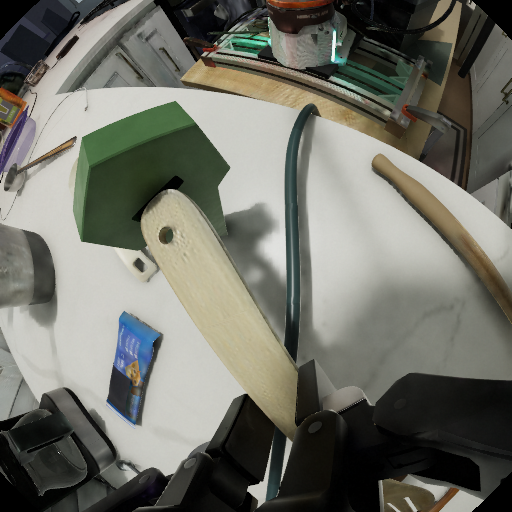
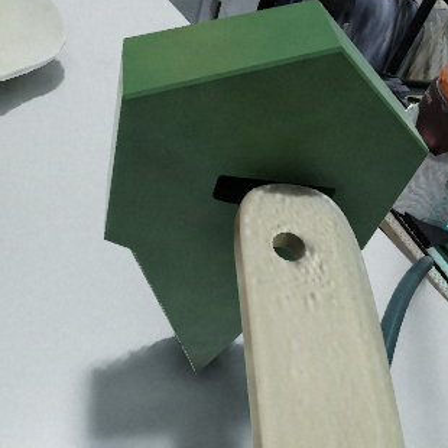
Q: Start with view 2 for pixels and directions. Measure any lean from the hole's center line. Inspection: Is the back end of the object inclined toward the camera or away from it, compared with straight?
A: The back end is inclined 4.2° away from the camera.
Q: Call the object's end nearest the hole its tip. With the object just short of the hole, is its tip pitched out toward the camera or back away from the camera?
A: Out toward the camera
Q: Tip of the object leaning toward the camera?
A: Yes
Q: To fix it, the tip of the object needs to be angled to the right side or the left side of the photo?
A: It needs to be angled to the left side.
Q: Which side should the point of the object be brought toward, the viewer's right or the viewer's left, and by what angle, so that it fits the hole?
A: The viewer's left, 4.6°
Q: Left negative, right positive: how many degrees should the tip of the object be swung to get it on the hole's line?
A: -4.6°
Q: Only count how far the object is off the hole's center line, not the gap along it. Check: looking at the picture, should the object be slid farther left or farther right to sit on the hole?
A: Farther left
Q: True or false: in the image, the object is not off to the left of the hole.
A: True
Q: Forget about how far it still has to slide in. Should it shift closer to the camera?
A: No
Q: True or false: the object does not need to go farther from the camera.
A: False
